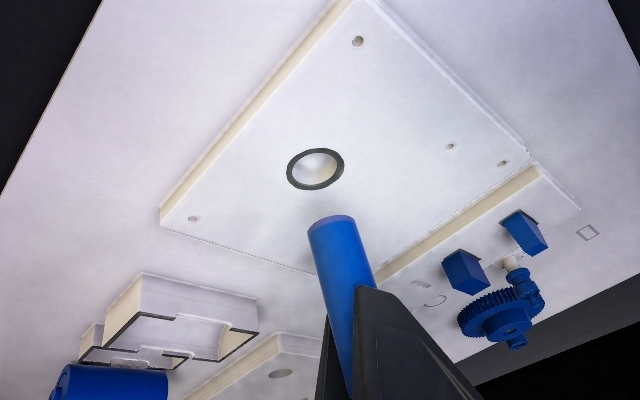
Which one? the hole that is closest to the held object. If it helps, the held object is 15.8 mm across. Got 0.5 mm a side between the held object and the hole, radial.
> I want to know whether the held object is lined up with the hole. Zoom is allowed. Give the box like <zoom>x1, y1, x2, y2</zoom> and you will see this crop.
<zoom>220, 90, 460, 330</zoom>
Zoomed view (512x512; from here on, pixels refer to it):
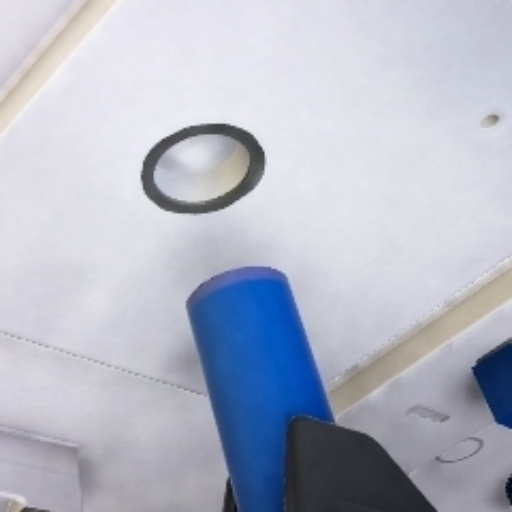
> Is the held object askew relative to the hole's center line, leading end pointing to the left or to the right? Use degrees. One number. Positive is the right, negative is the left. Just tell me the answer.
-1
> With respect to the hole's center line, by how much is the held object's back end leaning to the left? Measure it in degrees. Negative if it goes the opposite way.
-1
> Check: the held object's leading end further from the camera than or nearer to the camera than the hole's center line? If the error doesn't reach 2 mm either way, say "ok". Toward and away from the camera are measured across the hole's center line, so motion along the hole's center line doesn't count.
nearer
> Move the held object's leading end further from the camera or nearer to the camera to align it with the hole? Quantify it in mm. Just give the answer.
further, 3.8 mm
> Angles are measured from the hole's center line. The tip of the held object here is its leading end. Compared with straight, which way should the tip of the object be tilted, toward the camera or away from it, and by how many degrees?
Away from the camera, 9°
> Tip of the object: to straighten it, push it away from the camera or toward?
Away
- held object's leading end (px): (236, 292)
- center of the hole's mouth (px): (202, 171)
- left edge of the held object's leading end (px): (185, 307)
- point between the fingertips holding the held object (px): (304, 454)
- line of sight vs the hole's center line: 46 deg
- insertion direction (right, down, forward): [-0.20, -0.74, 0.64]
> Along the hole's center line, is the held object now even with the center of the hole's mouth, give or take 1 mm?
no
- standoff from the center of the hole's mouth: 29.7 mm
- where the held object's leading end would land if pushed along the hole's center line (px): (199, 155)
